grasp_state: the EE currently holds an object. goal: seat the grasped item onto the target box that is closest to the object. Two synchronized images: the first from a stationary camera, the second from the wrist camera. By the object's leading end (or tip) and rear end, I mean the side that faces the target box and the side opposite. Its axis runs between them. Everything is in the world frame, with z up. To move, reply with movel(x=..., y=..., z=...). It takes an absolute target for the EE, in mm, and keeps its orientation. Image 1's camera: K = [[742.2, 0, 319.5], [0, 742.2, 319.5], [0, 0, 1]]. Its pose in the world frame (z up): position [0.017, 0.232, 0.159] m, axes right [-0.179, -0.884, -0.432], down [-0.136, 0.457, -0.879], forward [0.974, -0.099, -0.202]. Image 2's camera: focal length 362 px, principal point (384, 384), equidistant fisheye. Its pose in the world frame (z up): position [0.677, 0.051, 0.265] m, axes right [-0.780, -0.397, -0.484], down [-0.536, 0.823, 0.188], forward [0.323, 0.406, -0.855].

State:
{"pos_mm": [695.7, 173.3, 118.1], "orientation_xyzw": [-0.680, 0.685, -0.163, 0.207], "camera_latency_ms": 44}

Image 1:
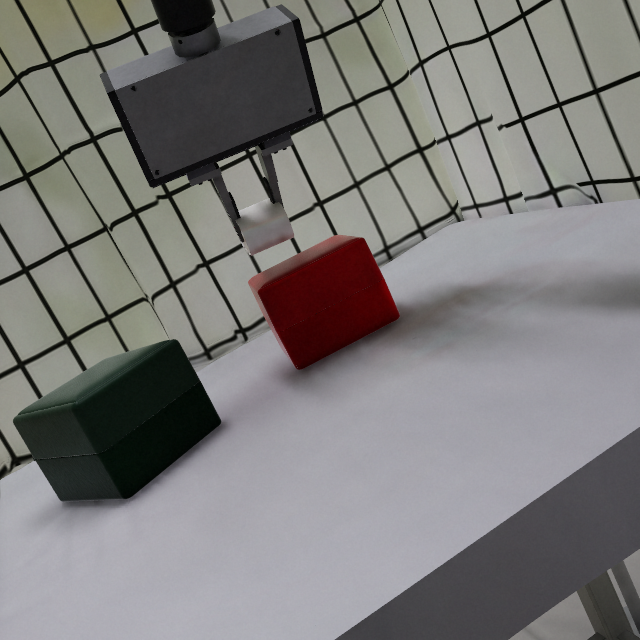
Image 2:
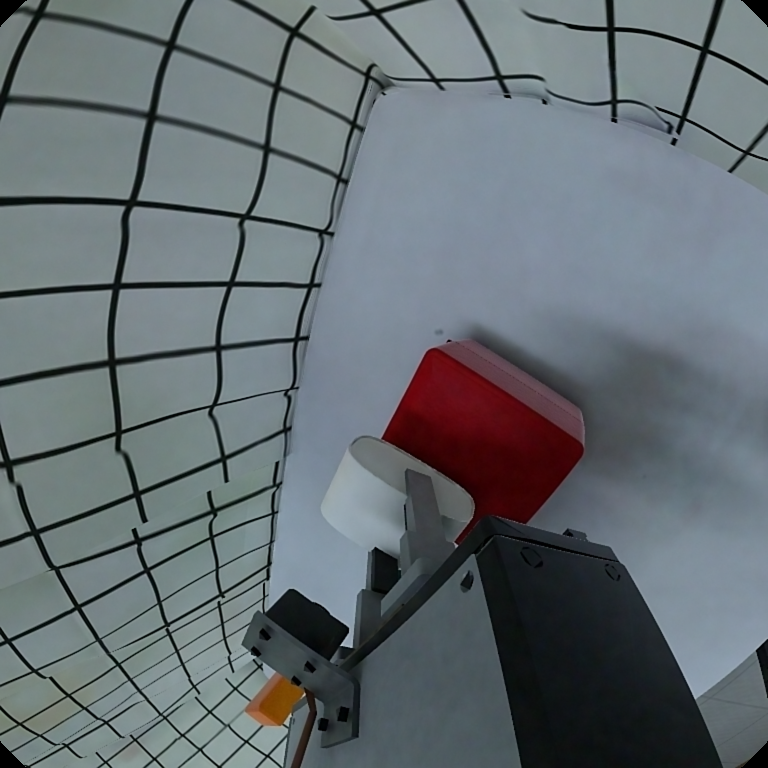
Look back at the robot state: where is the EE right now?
[695.7, 173.3, 118.1]
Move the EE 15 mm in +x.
movel(x=710.7, y=173.3, z=118.1)
